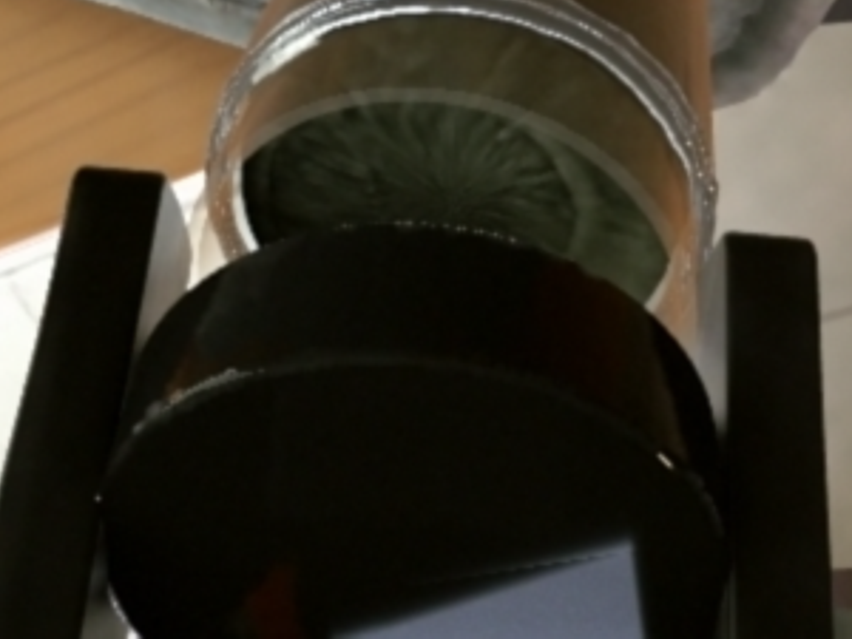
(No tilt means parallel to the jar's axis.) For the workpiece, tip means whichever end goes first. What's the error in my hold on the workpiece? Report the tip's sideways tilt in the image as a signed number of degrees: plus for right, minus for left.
-5°
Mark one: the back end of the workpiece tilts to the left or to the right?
right
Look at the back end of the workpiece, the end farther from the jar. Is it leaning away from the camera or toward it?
Away
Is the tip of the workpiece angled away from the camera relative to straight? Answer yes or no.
no
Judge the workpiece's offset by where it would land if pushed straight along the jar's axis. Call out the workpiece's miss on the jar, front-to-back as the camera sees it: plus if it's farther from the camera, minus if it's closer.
+8.9 mm
